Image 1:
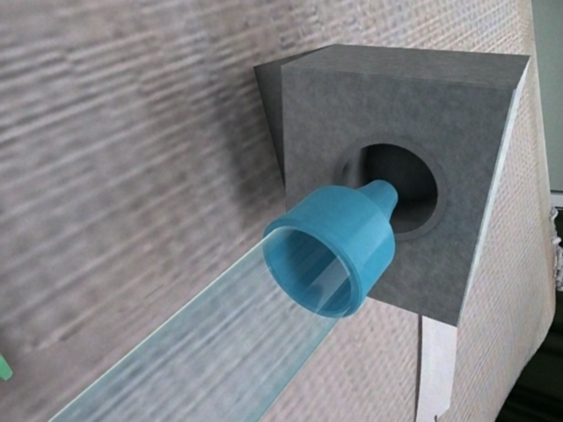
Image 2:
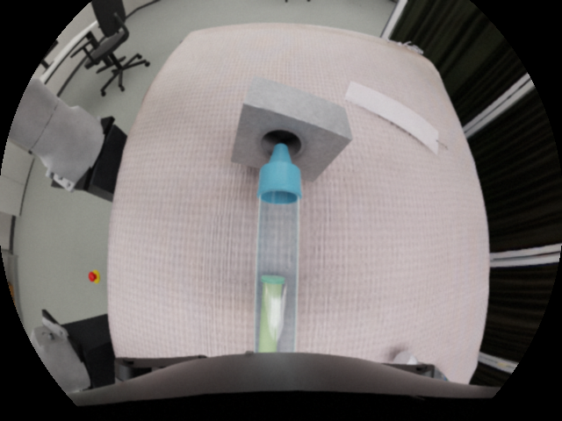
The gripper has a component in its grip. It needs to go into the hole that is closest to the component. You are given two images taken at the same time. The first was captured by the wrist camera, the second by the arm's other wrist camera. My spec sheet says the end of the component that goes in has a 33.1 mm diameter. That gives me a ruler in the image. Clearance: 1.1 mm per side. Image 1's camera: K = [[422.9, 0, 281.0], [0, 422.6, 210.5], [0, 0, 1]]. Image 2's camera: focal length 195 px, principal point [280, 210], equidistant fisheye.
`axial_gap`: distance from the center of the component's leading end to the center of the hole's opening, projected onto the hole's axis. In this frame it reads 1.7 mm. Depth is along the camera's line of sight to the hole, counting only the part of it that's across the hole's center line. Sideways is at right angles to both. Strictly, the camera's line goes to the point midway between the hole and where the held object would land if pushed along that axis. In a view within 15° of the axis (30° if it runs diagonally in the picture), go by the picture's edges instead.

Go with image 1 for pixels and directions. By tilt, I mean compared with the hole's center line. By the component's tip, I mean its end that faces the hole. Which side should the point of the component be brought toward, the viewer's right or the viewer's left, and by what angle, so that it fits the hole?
The viewer's left, 4°
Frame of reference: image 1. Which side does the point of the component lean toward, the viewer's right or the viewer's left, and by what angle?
The viewer's right, 4°
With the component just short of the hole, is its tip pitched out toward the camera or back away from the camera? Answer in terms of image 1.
Out toward the camera
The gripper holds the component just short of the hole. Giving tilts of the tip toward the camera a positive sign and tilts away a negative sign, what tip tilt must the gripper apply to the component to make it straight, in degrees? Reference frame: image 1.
-8°
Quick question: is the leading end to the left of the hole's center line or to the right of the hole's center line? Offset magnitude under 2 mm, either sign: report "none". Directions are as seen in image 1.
none
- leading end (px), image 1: [383, 193]
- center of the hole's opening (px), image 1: [386, 190]
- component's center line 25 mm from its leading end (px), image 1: [347, 229]
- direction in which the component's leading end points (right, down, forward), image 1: [0.61, -0.50, 0.62]
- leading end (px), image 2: [281, 146]
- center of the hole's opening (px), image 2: [280, 144]
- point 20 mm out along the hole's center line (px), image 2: [279, 162]
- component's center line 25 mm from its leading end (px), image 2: [280, 171]
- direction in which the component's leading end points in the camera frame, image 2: [0.03, -0.96, 0.28]
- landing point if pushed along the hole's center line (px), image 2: [281, 145]
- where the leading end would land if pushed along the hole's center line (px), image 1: [385, 191]
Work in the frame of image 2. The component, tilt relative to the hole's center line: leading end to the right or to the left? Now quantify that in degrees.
left, 3 degrees
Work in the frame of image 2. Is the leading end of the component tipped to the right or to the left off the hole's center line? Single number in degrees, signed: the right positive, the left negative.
-3
